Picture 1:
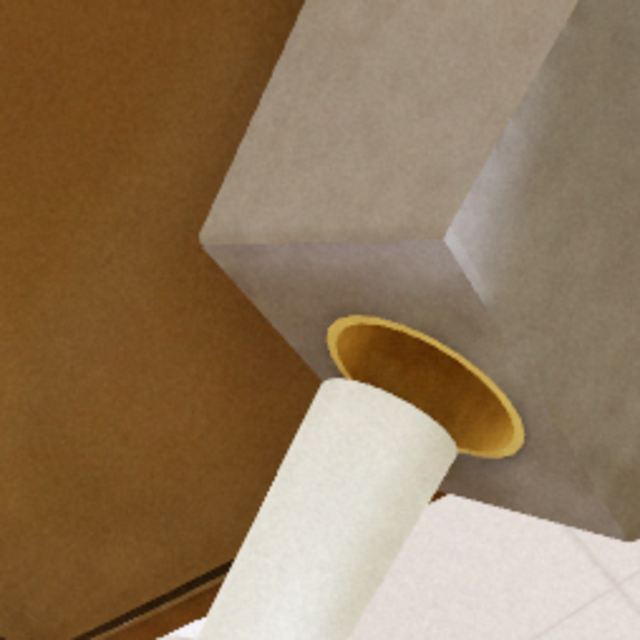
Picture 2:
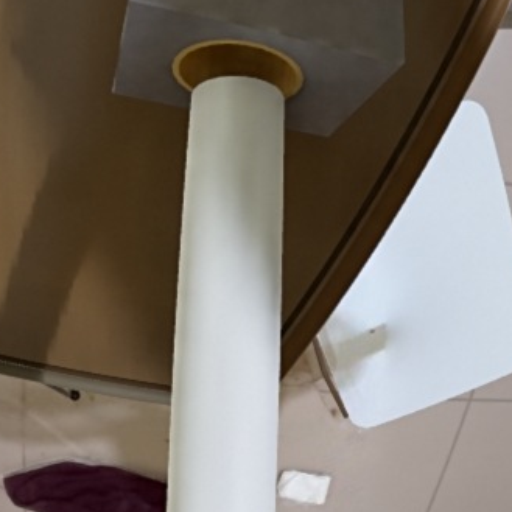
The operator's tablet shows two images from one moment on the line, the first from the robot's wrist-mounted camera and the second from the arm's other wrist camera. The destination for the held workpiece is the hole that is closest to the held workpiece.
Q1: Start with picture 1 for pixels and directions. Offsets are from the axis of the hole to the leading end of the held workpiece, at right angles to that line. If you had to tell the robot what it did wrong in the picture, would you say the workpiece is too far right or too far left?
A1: I'd say it's too far left.

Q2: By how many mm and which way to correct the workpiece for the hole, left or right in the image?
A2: 1.6 mm right

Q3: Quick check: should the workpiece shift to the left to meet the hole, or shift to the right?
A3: It should shift to the right.

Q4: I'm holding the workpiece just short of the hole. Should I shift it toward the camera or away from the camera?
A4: I should shift it toward the camera.

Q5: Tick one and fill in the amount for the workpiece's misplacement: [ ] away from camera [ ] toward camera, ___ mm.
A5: Away from camera, 3.8 mm

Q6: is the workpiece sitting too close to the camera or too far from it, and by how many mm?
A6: too far from the camera, 3.8 mm

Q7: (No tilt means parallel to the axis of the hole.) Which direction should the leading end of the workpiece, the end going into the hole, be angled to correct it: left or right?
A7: right

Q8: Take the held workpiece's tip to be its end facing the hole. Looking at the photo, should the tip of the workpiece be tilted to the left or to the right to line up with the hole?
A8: To the right.

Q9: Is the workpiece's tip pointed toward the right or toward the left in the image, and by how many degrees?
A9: Toward the left, 3°
